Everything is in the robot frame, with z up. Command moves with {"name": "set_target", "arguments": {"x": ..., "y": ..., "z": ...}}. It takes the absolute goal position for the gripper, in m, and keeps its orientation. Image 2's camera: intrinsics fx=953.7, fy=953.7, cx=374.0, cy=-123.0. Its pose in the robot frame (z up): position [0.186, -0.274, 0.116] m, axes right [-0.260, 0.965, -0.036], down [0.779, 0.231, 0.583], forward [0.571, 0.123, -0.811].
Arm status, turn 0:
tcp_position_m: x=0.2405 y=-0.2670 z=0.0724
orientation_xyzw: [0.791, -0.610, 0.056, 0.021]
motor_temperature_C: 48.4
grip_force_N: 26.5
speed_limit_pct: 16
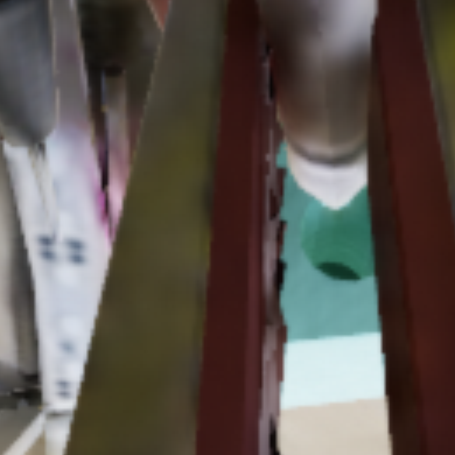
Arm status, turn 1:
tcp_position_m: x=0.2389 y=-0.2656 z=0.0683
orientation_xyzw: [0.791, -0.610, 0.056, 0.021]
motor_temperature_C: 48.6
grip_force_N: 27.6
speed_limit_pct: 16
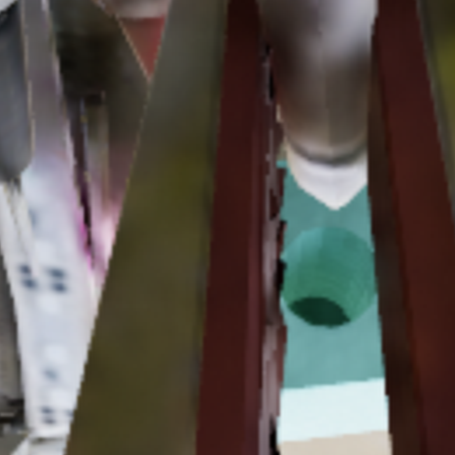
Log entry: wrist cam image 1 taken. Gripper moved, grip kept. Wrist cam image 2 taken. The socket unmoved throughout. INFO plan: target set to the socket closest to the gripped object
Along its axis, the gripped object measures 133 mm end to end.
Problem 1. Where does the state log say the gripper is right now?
x=0.2389 y=-0.2656 z=0.0683

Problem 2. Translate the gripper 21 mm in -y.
{"name": "set_target", "arguments": {"x": 0.2389, "y": -0.2866, "z": 0.0683}}

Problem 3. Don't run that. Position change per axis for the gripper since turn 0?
x=-0.0016 y=0.0014 z=-0.0041
